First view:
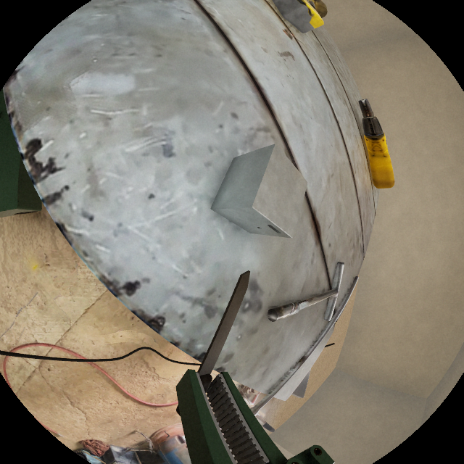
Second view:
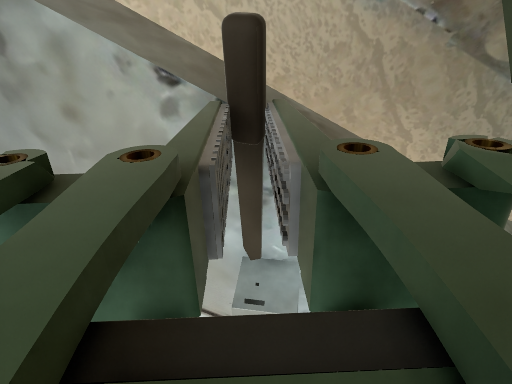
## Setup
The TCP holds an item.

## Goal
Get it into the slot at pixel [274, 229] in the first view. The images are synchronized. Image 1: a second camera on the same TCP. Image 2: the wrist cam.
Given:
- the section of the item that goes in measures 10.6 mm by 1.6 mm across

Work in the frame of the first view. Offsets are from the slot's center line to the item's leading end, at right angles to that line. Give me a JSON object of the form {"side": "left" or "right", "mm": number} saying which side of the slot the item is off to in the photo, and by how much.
{"side": "left", "mm": 6}
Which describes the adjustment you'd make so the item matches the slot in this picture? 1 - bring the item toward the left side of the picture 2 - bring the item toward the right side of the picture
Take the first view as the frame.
2
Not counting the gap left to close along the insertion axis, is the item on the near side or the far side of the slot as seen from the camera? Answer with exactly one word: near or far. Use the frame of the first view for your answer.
far
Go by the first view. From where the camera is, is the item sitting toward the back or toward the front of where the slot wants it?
back
